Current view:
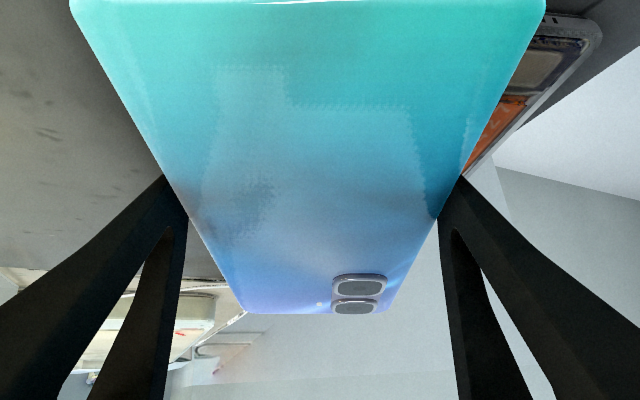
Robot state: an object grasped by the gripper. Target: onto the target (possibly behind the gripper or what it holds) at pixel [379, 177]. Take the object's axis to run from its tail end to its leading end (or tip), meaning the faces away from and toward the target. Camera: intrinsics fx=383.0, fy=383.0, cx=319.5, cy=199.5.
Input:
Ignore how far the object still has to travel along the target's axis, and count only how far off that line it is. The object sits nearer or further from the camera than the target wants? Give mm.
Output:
Nearer, 7.3 mm.
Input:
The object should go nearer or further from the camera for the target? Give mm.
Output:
Further, 7.3 mm.
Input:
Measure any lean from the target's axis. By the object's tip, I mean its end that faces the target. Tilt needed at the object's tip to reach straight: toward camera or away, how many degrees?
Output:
Toward, 7°
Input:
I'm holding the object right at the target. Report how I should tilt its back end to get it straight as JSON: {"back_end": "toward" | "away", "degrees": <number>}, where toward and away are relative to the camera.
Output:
{"back_end": "away", "degrees": 7}
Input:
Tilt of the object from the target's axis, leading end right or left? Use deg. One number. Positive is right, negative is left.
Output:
3
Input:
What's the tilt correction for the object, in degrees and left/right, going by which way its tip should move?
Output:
3° left
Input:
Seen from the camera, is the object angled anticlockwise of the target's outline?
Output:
Yes
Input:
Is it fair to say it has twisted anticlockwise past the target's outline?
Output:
Yes
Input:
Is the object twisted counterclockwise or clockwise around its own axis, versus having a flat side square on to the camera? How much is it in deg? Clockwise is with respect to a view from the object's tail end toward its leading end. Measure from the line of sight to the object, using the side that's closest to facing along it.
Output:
1° counterclockwise
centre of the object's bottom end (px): (313, 237)
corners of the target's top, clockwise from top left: (310, 92), (530, 104), (416, 223), (286, 223)
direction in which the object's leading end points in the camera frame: [0.00, -0.85, 0.53]
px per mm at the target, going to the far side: 1.3
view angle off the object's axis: 63°
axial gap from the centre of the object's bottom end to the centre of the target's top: 22.7 mm
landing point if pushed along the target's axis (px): (310, 175)
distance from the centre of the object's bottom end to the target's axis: 25.5 mm
